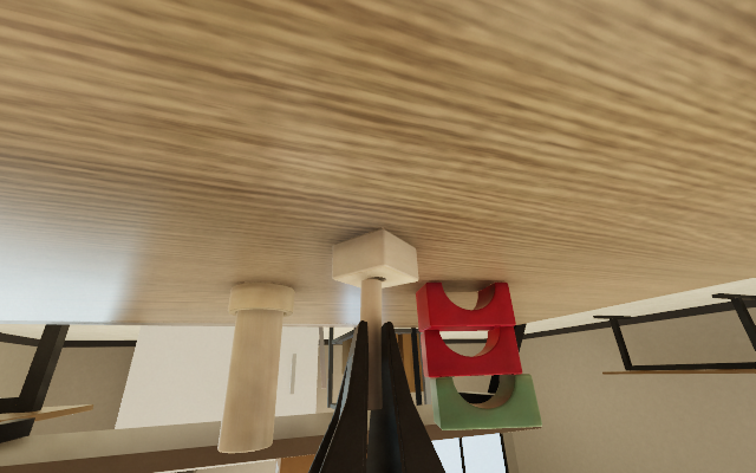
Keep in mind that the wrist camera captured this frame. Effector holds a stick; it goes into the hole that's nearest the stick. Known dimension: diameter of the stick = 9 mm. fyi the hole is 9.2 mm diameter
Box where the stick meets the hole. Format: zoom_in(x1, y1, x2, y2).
zoom_in(290, 250, 420, 380)
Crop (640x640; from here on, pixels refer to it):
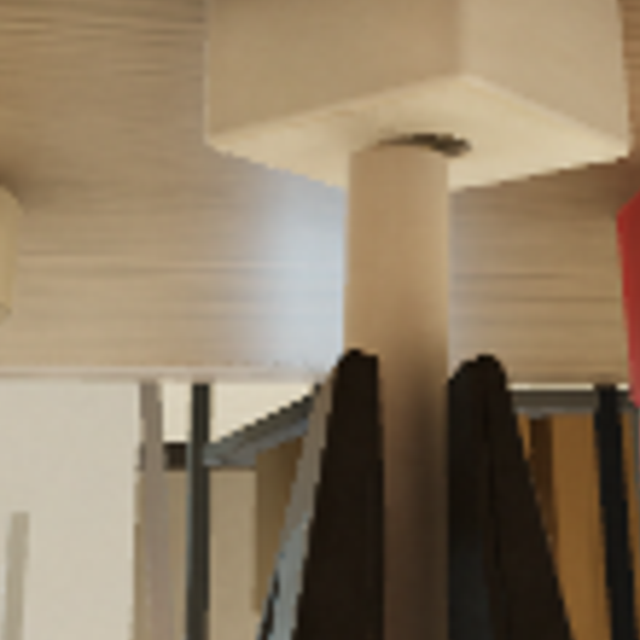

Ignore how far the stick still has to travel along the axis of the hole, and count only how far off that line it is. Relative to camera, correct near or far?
Far

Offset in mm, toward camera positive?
6 mm

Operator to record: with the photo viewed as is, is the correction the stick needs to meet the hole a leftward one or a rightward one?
Rightward

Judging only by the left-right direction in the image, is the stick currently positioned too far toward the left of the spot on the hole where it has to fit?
Yes
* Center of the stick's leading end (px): (397, 157)
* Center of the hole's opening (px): (418, 151)
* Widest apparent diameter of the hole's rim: 103 px
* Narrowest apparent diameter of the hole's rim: 28 px
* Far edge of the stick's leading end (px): (398, 170)
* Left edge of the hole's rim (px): (367, 152)
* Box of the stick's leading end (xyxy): [346, 143, 448, 170]
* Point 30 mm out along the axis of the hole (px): (430, 495)
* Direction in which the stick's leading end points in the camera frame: [0.00, -0.92, 0.39]
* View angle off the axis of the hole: 75°
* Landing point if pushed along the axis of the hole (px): (397, 134)
